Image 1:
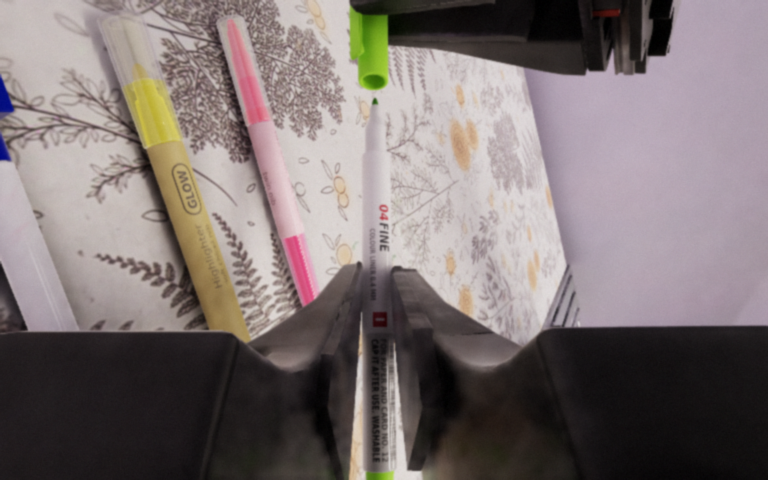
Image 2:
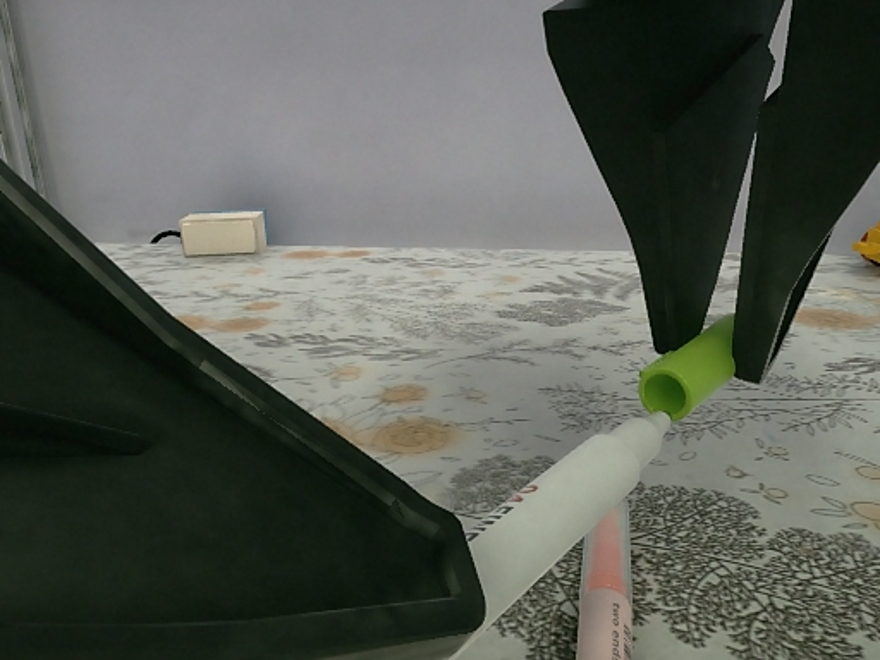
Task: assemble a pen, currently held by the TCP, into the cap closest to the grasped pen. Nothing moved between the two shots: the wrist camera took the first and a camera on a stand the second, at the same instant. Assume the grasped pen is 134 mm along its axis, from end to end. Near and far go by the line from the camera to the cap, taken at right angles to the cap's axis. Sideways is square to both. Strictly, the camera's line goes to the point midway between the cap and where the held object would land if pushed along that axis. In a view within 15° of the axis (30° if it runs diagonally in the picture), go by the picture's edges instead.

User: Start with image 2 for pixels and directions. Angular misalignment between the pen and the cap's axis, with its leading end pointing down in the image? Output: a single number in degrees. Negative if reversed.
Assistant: 0

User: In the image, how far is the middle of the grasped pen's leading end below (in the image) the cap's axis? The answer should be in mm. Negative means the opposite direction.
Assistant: 3.3

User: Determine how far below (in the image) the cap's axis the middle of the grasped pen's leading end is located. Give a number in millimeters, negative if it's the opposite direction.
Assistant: 3.3
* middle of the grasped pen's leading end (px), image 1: x=375, y=98
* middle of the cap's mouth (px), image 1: x=373, y=81
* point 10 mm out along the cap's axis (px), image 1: x=373, y=105
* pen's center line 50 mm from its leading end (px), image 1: x=376, y=227
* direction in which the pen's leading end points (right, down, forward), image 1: [-0.02, -0.97, 0.26]
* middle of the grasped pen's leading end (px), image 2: x=669, y=413
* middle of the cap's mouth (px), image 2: x=664, y=394
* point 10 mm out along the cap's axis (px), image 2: x=641, y=412
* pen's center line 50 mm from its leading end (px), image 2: x=517, y=541
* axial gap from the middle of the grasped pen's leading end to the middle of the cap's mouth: 4.7 mm
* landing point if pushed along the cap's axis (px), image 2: x=679, y=405
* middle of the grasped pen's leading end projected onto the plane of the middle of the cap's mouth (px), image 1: x=374, y=87
